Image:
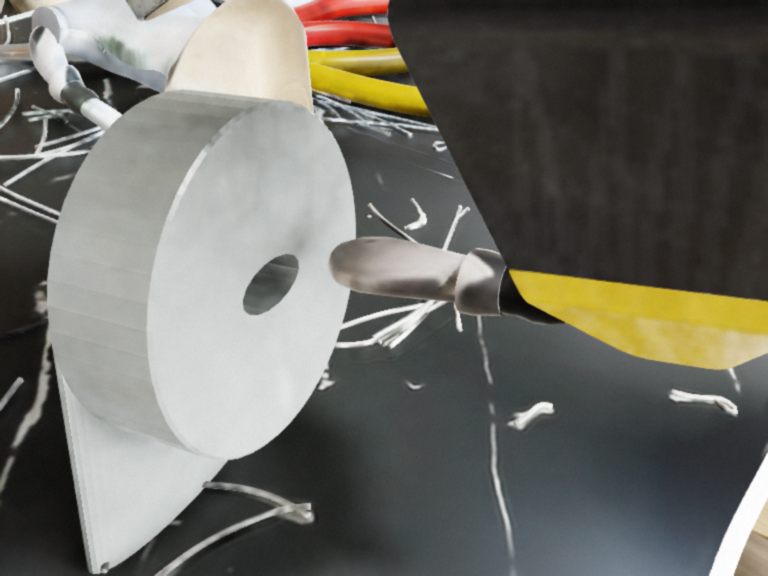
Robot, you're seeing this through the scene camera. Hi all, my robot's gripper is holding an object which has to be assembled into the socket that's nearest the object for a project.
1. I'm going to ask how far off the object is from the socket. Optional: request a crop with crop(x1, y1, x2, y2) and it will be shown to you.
crop(140, 20, 590, 470)
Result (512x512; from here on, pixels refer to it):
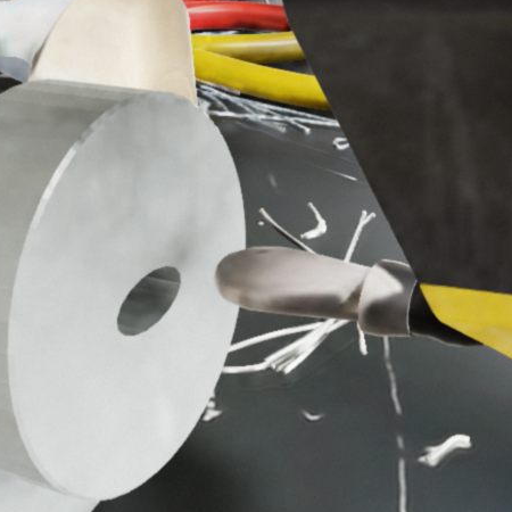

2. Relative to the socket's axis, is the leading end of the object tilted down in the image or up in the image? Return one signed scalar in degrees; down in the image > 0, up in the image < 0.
1.1

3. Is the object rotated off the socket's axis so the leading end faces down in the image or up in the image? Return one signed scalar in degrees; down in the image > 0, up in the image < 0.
1.1
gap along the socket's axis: 8 mm
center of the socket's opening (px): (150, 300)
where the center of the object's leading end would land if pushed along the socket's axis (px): (179, 261)
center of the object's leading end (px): (220, 269)

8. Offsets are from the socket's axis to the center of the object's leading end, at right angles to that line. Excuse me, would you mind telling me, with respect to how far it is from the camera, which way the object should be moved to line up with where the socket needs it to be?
Nearer the camera

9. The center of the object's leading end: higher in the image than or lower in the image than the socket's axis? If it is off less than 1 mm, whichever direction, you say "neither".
higher
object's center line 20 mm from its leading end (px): (331, 289)
